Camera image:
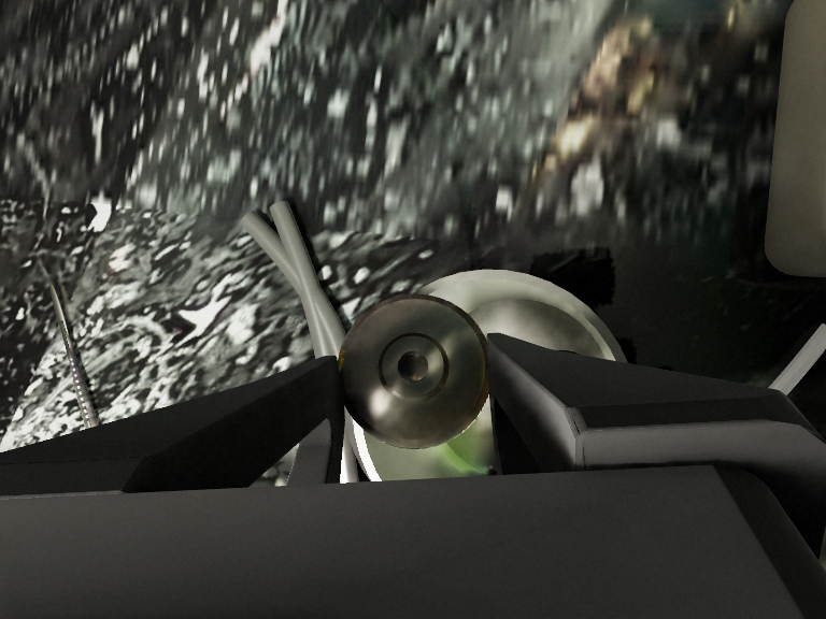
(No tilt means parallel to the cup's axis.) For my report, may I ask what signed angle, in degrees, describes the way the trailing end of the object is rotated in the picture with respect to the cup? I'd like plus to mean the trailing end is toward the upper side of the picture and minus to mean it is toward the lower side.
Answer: +14°
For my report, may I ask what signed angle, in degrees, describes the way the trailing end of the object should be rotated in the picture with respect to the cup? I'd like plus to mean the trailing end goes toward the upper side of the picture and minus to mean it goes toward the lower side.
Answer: -14°
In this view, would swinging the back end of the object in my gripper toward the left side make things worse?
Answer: No
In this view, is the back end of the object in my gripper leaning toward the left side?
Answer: No
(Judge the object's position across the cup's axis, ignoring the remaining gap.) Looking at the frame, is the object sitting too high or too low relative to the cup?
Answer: Too high
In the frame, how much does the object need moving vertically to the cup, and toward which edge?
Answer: 9 mm, toward the bottom edge
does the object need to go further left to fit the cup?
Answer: no
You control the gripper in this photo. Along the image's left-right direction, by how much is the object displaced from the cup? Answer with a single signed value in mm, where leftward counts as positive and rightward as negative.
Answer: +14 mm
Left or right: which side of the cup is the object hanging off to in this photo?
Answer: left
